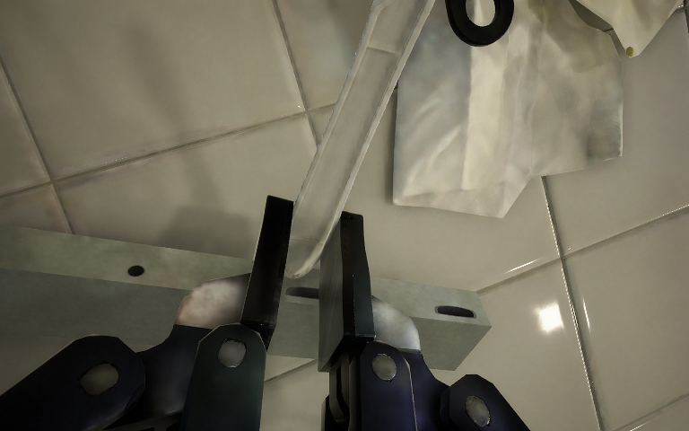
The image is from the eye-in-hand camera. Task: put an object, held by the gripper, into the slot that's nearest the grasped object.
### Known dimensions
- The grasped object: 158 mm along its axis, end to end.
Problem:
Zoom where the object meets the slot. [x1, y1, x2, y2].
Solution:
[190, 120, 390, 320]
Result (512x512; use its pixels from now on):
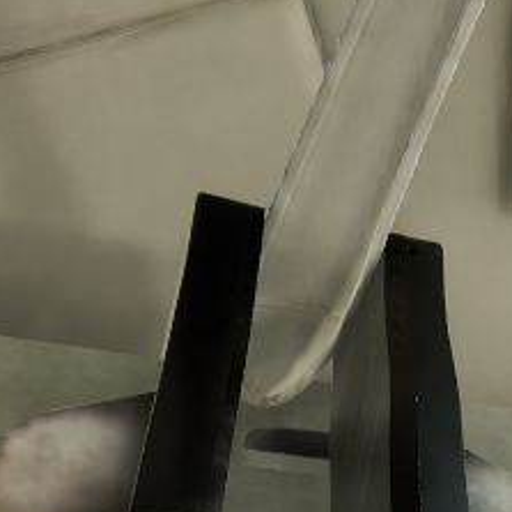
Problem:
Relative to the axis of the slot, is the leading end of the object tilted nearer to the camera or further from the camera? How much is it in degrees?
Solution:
14 deg further
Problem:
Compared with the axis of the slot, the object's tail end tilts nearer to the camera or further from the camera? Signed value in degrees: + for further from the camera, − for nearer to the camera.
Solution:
-14
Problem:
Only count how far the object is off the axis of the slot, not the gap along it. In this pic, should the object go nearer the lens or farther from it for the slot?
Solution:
Nearer
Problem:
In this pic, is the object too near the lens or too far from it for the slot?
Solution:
Too far
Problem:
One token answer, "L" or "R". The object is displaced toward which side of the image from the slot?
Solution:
L
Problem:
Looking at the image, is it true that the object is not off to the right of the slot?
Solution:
Yes
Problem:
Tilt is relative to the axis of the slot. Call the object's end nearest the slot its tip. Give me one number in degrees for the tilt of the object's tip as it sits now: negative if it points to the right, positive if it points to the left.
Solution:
+3°
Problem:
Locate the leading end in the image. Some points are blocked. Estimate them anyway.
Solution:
(260, 400)
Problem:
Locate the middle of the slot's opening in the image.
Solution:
(310, 443)
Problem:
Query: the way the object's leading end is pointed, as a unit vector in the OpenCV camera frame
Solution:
[-0.29, 0.59, 0.76]
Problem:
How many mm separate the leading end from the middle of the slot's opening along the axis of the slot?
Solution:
2.7 mm
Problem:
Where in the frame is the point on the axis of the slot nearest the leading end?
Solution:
(314, 429)
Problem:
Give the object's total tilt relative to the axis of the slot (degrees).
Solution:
14
